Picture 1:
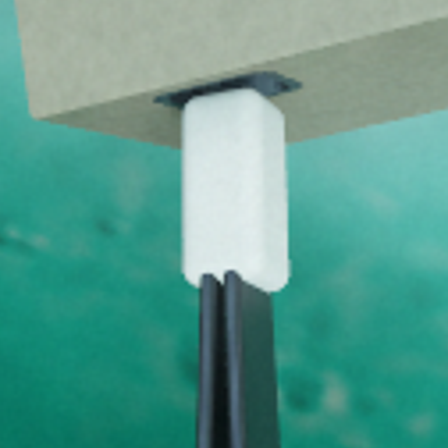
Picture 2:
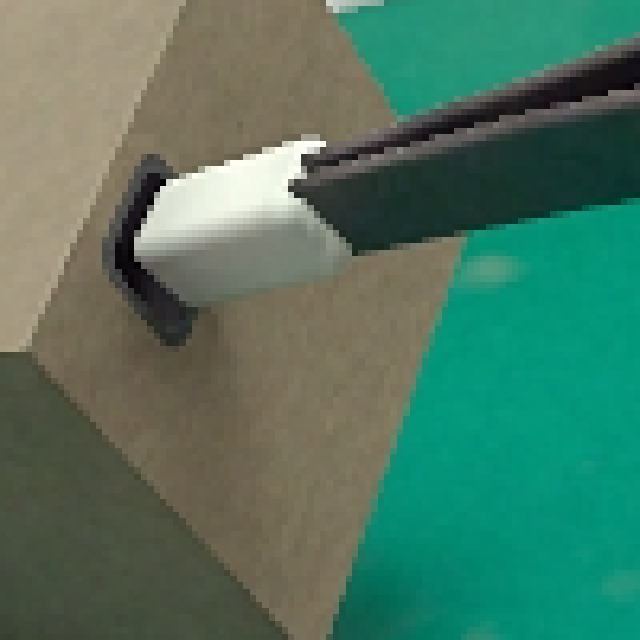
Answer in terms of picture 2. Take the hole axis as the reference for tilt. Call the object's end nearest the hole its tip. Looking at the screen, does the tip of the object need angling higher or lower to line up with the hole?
Higher
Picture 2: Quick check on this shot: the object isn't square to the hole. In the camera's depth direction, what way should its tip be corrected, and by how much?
Toward the camera, 11°
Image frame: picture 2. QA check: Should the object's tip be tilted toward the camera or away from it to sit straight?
The tip should be tilted 11° toward the camera.
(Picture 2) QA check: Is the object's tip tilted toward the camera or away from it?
The tip is tilted 11° away from the camera.
